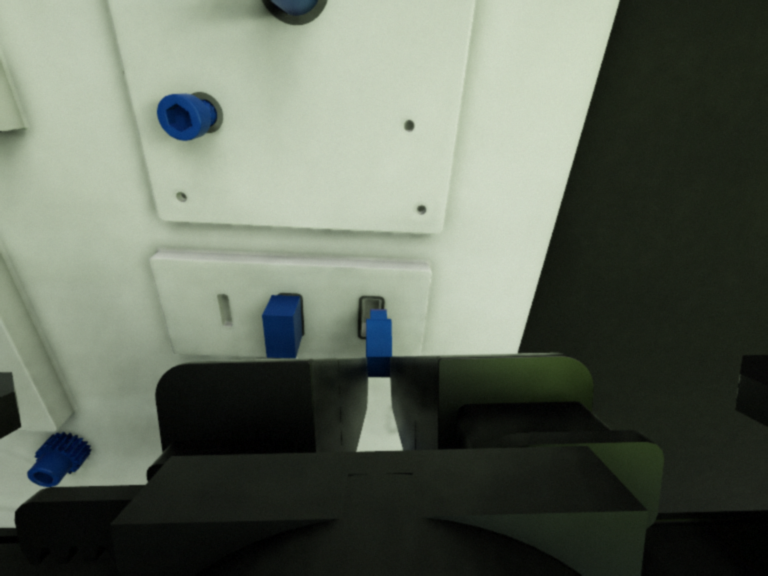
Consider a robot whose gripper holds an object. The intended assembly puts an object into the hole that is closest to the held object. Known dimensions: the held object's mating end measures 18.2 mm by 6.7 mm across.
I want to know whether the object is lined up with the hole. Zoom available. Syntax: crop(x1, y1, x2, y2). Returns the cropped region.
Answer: crop(310, 240, 450, 380)
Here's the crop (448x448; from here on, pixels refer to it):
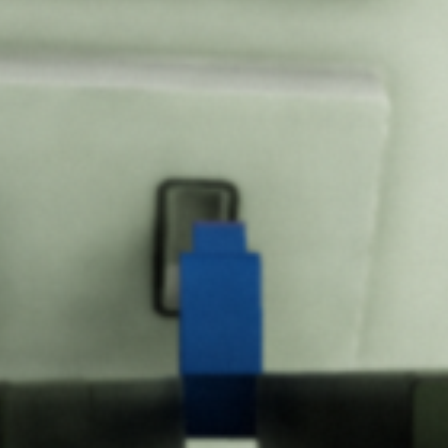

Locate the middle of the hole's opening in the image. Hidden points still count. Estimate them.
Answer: [194, 251]

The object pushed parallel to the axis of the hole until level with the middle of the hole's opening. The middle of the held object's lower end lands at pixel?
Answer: [217, 240]

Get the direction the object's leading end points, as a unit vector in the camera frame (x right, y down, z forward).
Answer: [-0.03, -0.47, 0.88]

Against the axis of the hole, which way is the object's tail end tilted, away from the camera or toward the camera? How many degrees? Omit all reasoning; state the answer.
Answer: toward, 1 deg

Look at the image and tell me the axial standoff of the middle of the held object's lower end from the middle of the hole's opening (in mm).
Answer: 10 mm

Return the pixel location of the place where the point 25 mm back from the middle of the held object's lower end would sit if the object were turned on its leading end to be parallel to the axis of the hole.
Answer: [219, 405]

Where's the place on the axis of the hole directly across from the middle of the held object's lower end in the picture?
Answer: [194, 291]

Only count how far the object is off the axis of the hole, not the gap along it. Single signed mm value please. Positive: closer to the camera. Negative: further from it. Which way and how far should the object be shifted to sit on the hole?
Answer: -2

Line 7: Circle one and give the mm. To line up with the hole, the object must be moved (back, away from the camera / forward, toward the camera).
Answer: Back, away from the camera, 2 mm

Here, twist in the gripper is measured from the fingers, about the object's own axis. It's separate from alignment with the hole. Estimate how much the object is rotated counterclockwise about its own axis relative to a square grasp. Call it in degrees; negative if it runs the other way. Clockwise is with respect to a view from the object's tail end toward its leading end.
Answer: -3

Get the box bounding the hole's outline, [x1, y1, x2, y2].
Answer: [165, 190, 225, 309]

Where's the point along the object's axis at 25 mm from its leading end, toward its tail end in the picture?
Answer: [220, 402]

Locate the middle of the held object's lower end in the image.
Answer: [217, 280]
